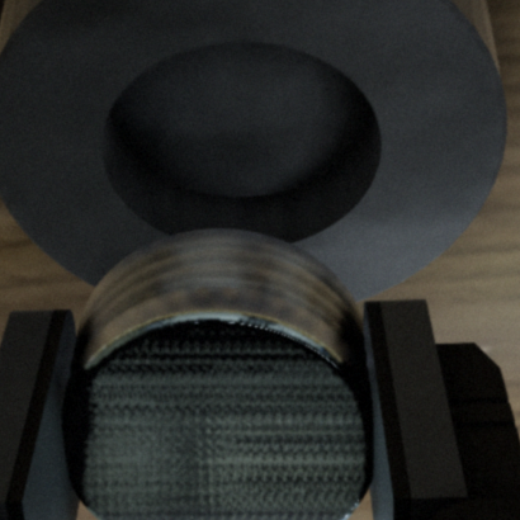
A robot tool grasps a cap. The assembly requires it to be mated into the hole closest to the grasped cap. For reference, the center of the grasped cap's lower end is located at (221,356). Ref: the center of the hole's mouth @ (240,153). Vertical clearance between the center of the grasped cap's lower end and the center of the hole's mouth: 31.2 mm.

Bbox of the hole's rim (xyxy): [102, 41, 381, 250]
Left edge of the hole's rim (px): (101,152)
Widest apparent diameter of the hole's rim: 279 px
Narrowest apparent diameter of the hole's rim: 208 px
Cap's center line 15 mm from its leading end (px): (217,431)
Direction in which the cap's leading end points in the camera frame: [0.09, -0.50, 0.86]
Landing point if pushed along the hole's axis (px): (224,179)
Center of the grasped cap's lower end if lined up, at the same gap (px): (238,329)
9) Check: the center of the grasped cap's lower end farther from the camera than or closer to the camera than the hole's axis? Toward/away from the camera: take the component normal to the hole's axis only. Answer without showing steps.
Farther
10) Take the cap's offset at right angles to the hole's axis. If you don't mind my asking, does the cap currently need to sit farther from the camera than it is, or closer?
closer
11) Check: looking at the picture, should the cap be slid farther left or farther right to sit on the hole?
Farther right
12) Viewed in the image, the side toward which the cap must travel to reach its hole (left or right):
Right
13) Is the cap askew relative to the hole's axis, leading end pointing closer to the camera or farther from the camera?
Farther
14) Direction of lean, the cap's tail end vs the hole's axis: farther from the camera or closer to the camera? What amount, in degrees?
Closer, 16°
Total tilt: 16°
